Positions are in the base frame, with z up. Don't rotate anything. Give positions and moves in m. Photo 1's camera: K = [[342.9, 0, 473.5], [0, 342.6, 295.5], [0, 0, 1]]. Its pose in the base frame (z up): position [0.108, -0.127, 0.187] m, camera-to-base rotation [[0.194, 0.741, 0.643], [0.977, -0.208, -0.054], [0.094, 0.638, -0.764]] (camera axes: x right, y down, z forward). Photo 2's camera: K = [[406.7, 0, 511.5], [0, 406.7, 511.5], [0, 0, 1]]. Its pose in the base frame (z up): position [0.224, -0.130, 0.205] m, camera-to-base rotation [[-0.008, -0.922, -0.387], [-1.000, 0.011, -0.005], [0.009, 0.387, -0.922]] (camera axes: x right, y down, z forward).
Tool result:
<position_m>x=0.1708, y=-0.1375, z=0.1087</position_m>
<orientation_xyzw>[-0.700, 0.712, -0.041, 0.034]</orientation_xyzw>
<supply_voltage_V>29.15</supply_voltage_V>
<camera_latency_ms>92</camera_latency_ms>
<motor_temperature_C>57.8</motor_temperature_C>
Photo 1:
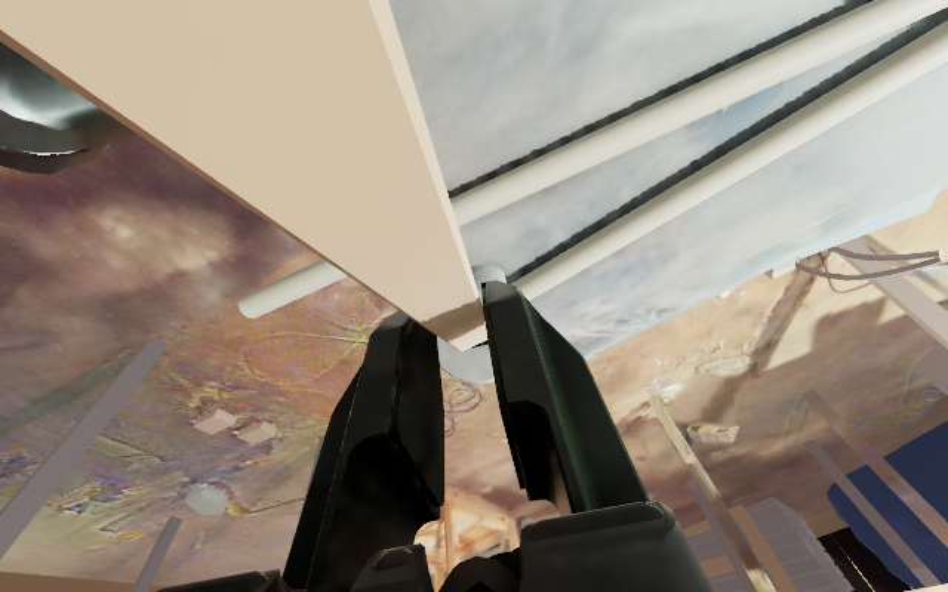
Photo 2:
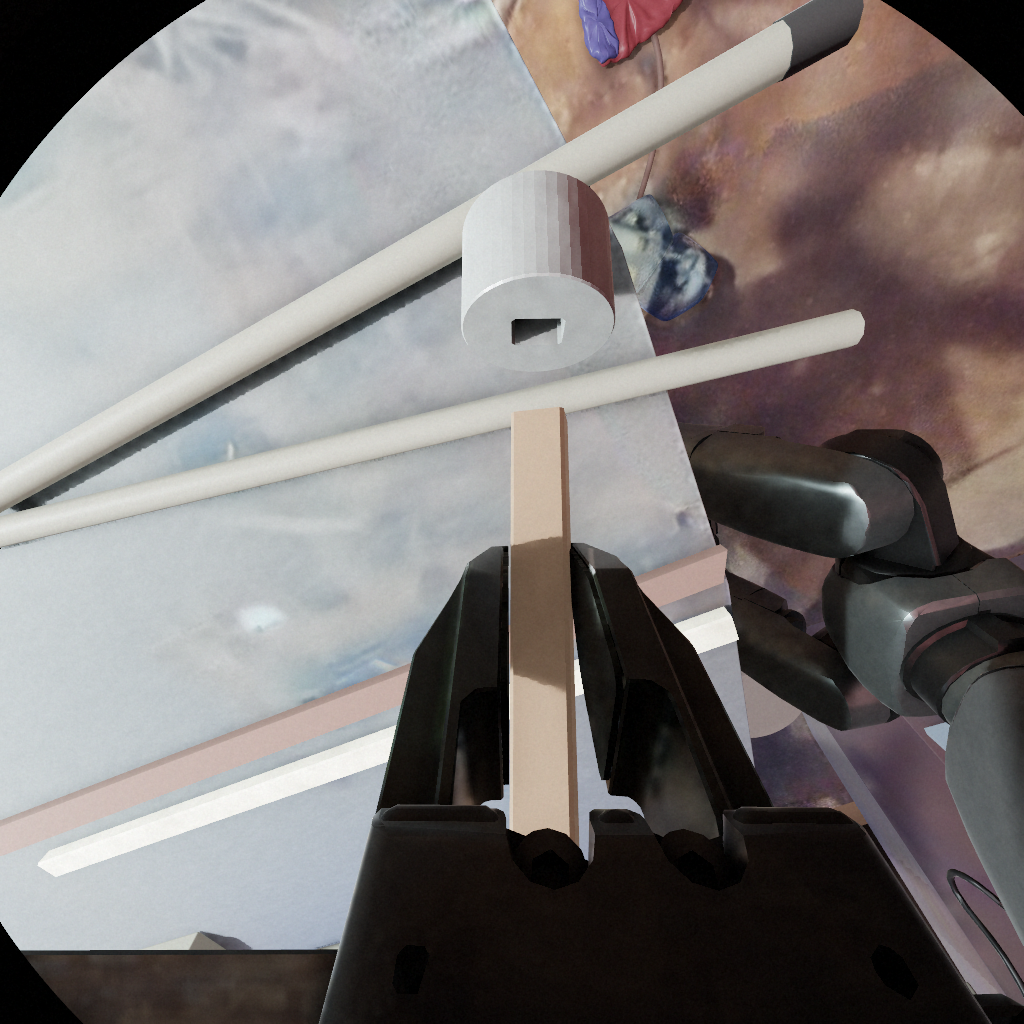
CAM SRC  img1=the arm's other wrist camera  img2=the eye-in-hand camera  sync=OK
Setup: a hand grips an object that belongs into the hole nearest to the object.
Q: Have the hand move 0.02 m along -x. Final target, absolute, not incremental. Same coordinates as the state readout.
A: x=0.1508, y=-0.1375, z=0.1087
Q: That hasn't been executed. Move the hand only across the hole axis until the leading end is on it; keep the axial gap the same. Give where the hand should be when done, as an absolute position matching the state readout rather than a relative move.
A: x=0.1685, y=-0.1378, z=0.1053
